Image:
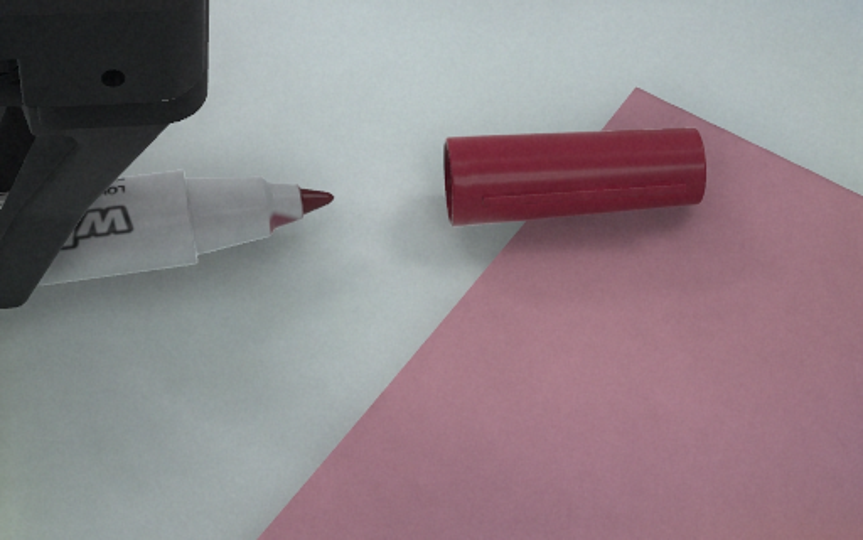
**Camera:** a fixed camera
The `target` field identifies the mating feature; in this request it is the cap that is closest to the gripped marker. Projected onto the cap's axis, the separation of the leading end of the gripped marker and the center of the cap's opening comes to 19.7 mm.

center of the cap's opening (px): [448, 182]
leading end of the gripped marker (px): [335, 197]
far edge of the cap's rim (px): [444, 182]
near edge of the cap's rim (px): [451, 182]
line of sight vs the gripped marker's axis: 85.2°
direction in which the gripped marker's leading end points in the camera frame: [0.98, -0.14, 0.14]
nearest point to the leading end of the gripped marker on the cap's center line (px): [334, 189]
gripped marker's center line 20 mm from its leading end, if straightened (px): [219, 204]
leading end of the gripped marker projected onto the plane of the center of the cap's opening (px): [447, 189]
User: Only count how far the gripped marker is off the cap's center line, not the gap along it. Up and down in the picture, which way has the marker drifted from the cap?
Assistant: Down
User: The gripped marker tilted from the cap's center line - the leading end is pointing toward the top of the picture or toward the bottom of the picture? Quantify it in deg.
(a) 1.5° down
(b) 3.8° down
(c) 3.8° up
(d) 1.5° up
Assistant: c
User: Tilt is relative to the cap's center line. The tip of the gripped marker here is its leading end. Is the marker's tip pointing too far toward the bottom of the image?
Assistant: No
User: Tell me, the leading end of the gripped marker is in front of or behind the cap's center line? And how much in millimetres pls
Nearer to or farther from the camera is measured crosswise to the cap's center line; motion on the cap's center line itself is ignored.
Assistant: Can't tell exactly from this view: probably between 1.0 mm in front and 14.0 mm behind. I'd look again from closer, or from another side.
